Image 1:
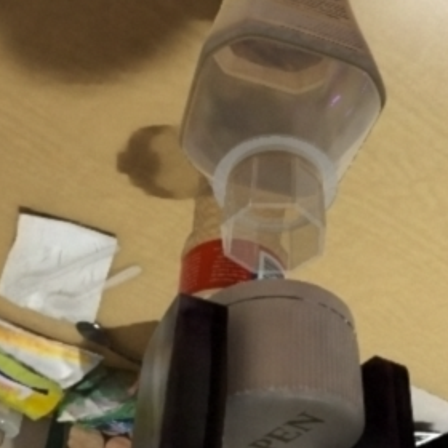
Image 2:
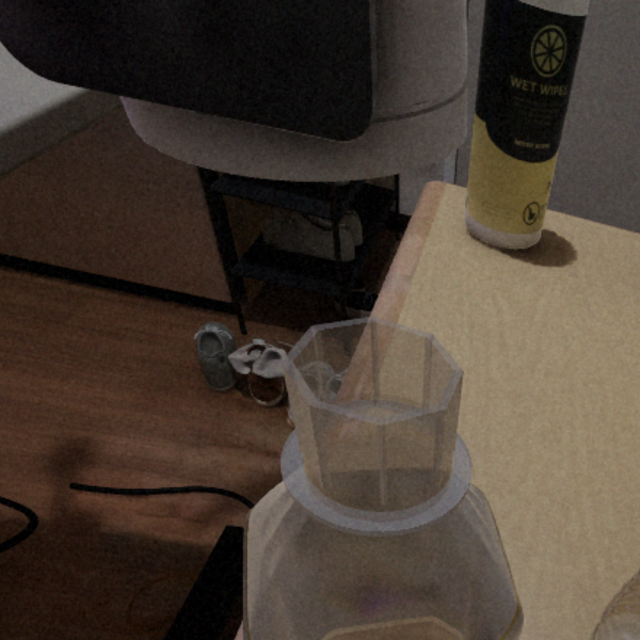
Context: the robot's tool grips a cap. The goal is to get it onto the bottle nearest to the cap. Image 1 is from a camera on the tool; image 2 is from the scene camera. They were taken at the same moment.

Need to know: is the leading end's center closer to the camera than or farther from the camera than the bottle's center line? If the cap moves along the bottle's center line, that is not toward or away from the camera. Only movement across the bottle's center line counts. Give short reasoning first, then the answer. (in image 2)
Image 2: leading end at [310, 117], bottle at [376, 365]
Image 1: leading end at [271, 336], bottle at [273, 241]
Let g be the gap along the axis, d the offset away from image 2's camera, and s the offset to the right in image 2
s ≈ -5.4 mm
In image 2 it looks 22.9 mm out along the axis: 0.81 g + 0.59 d + 0.02 s = 22.9
In image 1 it looks 0.0 mm across the axis (right is positive): 0.94 d - 0.34 s = 0.0
Solving: g = 29.8 mm, d = -2.0 mm
Answer: Closer
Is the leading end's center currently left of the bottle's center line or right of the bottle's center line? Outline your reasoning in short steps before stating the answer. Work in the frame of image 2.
Leading end at [310, 117], bottle at [376, 365]
Gap along the axis ≈ 29.8 mm
Pushed straight on, it lands at [338, 372]
Its miss has a component of 38.6 px left
Scale that way ≈ 7.19 px/mm
Offset = 38.6 / 7.19 = 5.4 mm
Answer: Left
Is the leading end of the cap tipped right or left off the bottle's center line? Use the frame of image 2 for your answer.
Right
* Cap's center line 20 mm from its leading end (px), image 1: [275, 434]
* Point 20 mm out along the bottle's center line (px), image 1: [271, 311]
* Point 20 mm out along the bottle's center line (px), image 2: [370, 221]
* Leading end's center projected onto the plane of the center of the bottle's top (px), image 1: [274, 223]
